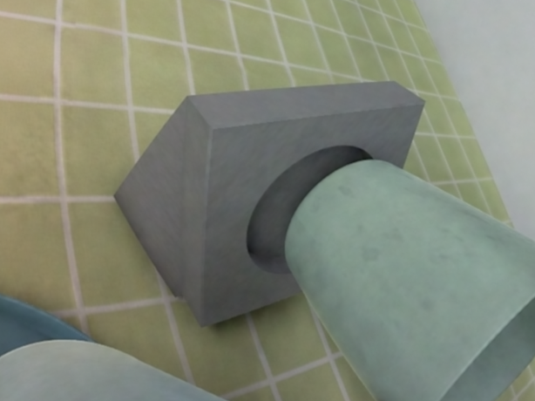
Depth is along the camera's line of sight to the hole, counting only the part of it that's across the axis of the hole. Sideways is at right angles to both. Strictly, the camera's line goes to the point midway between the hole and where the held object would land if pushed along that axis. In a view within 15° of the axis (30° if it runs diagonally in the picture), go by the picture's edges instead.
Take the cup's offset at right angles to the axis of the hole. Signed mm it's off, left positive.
-5.9 mm

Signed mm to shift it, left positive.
5.9 mm

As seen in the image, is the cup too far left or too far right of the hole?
Too far right

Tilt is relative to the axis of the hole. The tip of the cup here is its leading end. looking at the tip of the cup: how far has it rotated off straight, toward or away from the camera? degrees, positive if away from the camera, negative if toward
+4°

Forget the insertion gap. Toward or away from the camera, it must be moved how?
Toward the camera

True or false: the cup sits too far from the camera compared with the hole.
True

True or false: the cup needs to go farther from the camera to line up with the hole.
False
